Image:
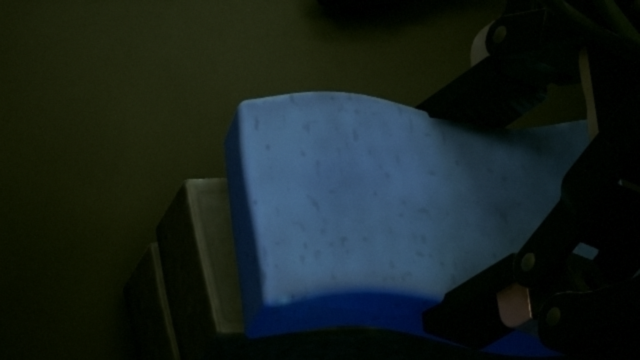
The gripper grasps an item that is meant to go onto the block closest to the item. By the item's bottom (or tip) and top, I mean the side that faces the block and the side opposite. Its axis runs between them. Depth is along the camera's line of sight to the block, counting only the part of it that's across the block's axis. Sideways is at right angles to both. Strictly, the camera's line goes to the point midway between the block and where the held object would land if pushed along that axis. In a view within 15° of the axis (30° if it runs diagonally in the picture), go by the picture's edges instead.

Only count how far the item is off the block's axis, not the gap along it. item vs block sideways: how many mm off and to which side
2.1 mm, right
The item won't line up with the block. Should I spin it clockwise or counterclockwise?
Spin it 9.0° counterclockwise.
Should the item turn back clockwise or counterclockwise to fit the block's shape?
counterclockwise
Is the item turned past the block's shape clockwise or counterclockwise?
clockwise
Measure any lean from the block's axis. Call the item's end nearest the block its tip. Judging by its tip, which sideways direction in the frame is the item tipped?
Right
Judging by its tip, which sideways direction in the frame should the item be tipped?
Left
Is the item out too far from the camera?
No
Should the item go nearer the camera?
No
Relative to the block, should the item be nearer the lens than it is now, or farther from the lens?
Farther
